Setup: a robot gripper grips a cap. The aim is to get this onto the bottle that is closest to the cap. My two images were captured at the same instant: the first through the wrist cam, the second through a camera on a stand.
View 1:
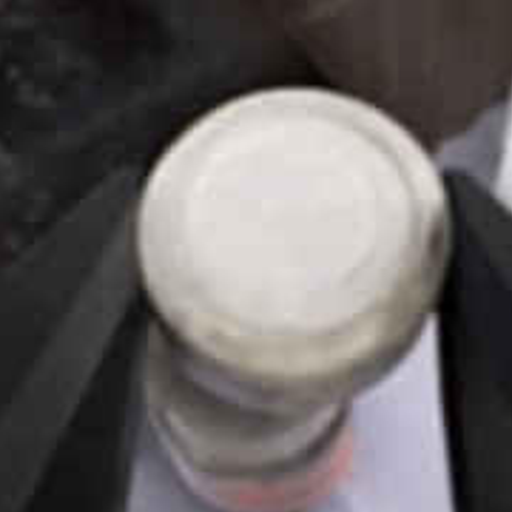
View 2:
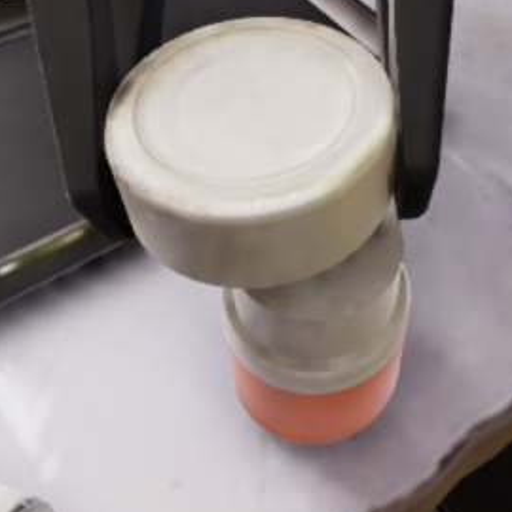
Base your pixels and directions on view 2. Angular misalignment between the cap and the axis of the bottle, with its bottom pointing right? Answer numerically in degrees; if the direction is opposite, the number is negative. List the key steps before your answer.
Bottom at (262, 175)
10 mm back along its center line: (254, 113)
If it were straight, that would be at (259, 114)
The difference has a component of 5.2 px left
At about 9.19 px/mm, that's 5.2 / 9.19 = 0.6 mm
Its back end leans asin(0.6 / 10) = 3° that way, so its bottom points right
Answer: 3

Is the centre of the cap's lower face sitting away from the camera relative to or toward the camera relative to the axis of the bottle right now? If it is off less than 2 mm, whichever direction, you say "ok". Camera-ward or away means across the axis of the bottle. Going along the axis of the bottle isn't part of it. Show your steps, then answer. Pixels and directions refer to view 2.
View 2: bottom at (262, 175), bottle at (315, 241)
View 1: bottom at (292, 272), bottle at (245, 346)
Let g be the gap along the axis, d the offset away from view 2's camera, and s the offset to the right in view 2
s ≈ -6.6 mm
In view 2 it looks 7.6 mm out along the axis: 0.61 g + 0.79 d + 0.04 s = 7.6
In view 1 it looks 6.5 mm out along the axis: 0.35 g - 0.9 d + 0.27 s = 6.5
Solving: g = 16.5 mm, d = -2.8 mm
Answer: Toward
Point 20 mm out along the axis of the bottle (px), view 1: (227, 283)
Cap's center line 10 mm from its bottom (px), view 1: (292, 234)
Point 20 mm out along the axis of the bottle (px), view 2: (317, 137)
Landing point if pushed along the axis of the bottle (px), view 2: (267, 259)
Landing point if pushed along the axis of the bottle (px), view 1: (300, 325)
